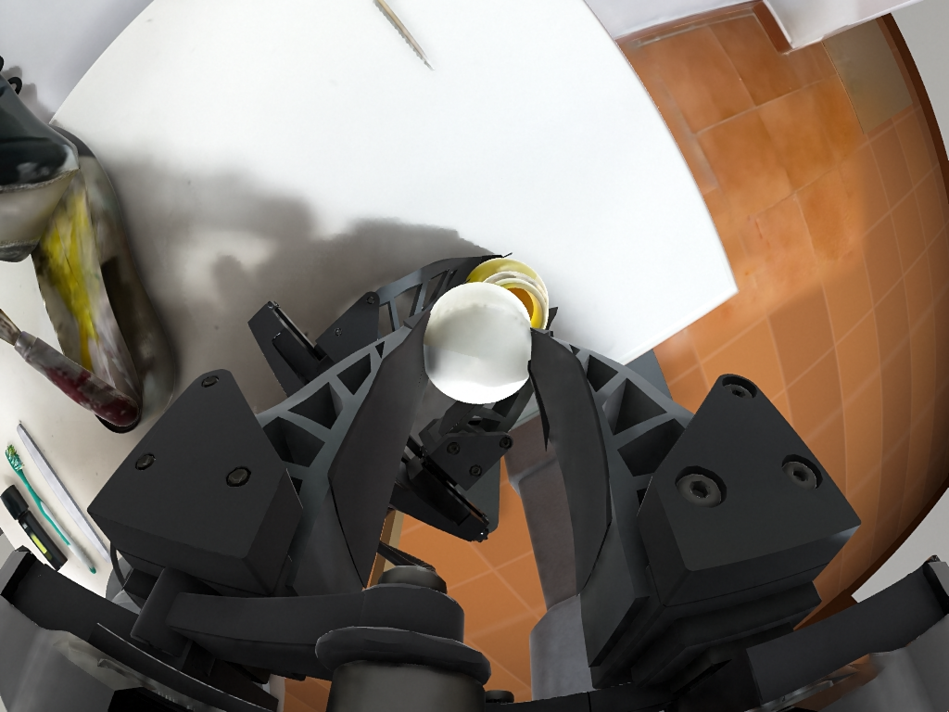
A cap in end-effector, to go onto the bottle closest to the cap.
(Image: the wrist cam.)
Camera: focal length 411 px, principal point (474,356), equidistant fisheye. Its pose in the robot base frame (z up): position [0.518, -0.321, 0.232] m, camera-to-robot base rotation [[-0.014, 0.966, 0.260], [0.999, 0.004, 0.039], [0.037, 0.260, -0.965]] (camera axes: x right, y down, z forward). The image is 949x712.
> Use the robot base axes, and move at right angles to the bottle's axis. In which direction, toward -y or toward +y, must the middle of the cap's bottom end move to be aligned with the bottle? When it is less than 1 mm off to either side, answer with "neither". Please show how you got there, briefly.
Move to the right ≈ 14.1 mm, along [-0.01, 1.00, 0.00]
Move toward the bottom of the picture ≈ 0.0 mm, along [1.00, 0.01, 0.00]
y: 14.1 × 1.0 + 0.0 × 0.01 = 14.1 mm
Answer: +y
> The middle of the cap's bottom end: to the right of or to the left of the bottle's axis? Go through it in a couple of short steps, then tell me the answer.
Leading end at (479,331), bottle at (512,315)
Gap along the axis ≈ 29.6 mm
Pushed straight on, it lands at (475,315)
Its miss has a component of 37.7 px to the left
Scale that way ≈ 2.68 px/mm
Offset = 37.7 / 2.68 = 14.1 mm
Answer: Left
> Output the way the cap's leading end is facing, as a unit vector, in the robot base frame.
[-0.24, 0.05, -0.97]
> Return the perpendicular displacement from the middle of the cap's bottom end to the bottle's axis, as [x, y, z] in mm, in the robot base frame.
[-0.2, 14.1, 0.0]
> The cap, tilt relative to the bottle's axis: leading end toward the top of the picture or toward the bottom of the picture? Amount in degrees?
14° up
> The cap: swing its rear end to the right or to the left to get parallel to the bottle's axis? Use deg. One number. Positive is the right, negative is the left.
3
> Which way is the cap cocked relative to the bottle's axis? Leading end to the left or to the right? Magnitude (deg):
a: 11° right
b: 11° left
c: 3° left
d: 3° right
d
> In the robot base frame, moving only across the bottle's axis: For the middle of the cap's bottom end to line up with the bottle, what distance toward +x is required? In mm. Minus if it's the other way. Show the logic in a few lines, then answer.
Move to the right ≈ 14.1 mm, along [-0.01, 1.00, 0.00]
Move toward the bottom of the picture ≈ 0.0 mm, along [1.00, 0.01, 0.00]
x: 14.1 × -0.01 + 0.0 × 1.0 = -0.1 mm
Answer: -0.1
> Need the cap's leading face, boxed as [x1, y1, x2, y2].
[427, 281, 530, 375]
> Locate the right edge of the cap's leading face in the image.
(531,332)
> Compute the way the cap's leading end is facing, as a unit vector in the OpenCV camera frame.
[0.02, -0.48, 0.87]
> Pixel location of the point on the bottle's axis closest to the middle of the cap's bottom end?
(525,331)
